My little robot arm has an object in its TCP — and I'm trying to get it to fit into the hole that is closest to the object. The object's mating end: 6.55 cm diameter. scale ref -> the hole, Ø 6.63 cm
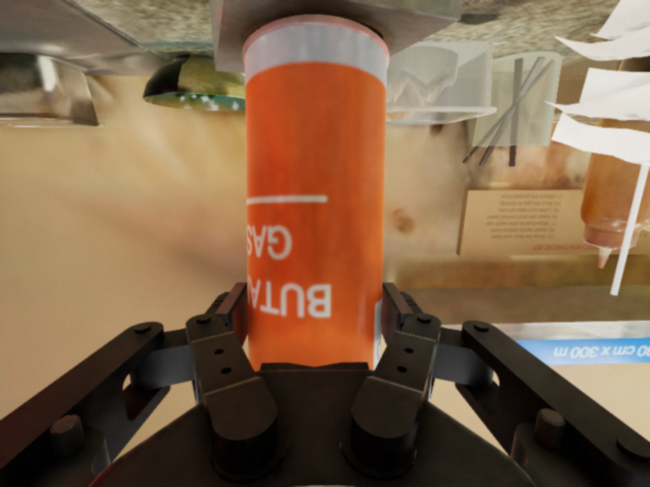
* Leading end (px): (316, 61)
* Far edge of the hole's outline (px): (317, 63)
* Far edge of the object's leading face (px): (316, 92)
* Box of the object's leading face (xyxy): [242, 12, 388, 92]
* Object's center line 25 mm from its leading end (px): (316, 117)
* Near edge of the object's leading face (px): (316, 12)
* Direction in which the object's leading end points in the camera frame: [0.01, -1.00, -0.07]
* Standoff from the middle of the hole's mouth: 12 mm
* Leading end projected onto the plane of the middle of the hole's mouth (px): (316, 31)

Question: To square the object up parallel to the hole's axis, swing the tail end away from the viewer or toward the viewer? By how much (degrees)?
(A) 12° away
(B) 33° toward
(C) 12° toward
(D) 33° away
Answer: A

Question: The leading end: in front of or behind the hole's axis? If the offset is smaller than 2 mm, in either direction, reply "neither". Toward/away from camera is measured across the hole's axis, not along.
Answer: In front

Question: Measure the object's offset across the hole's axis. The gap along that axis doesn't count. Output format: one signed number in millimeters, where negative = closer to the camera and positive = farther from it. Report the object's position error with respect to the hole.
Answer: -18

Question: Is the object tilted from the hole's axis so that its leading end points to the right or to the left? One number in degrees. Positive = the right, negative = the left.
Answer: 1
